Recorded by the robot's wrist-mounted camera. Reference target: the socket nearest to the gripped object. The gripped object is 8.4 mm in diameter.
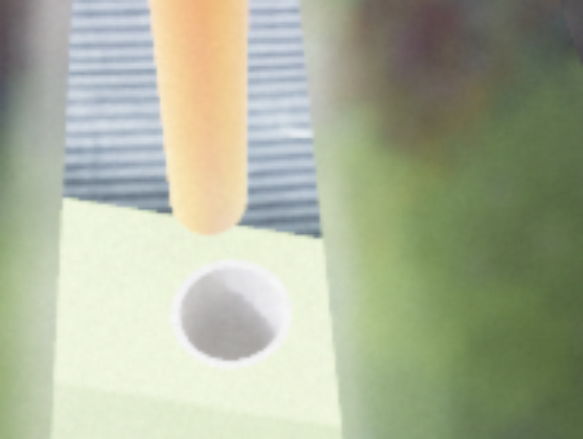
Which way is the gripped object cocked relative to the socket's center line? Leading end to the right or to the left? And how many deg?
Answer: 1° left

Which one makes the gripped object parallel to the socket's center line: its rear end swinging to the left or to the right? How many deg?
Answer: 1° left

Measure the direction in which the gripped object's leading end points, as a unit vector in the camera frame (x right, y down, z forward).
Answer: [-0.10, 0.26, 0.96]

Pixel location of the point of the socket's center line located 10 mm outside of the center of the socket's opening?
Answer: [228, 276]

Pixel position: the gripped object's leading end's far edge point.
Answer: [205, 164]

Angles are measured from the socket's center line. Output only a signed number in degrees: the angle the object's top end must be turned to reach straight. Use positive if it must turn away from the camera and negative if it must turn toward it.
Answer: 13

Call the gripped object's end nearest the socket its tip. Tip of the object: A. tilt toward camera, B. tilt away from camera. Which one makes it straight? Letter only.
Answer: A

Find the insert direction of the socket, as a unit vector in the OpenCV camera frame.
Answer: [-0.06, 0.46, 0.89]

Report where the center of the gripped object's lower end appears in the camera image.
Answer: [208, 200]

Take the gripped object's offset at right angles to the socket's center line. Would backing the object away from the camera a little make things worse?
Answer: Yes

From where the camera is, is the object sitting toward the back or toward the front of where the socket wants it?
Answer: back

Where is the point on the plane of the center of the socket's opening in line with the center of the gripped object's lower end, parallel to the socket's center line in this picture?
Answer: [216, 294]

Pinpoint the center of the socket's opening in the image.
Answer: [231, 313]
